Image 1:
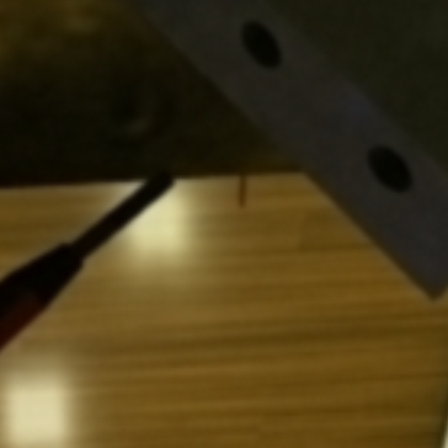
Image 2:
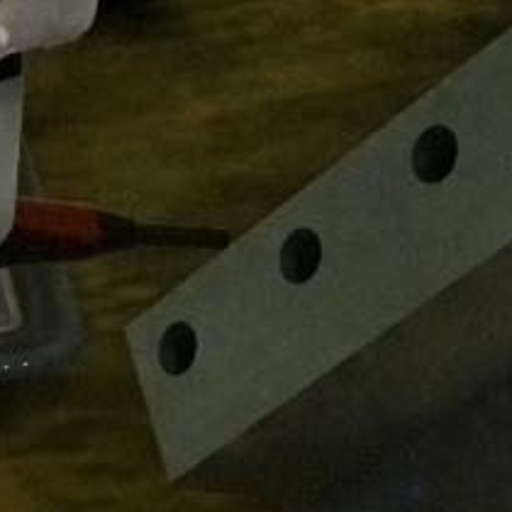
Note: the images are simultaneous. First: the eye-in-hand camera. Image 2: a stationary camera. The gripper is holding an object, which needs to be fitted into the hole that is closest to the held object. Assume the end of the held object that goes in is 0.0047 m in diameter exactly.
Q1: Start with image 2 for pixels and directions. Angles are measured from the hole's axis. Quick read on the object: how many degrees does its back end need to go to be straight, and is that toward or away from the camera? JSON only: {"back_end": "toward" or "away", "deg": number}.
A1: {"back_end": "away", "deg": 4}
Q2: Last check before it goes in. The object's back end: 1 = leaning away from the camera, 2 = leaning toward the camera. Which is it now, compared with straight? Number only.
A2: 2
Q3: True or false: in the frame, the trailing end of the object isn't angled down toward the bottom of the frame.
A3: False
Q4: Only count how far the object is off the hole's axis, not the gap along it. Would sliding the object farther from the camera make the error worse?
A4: No
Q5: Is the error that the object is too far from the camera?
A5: No
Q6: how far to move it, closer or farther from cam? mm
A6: farther, 7 mm
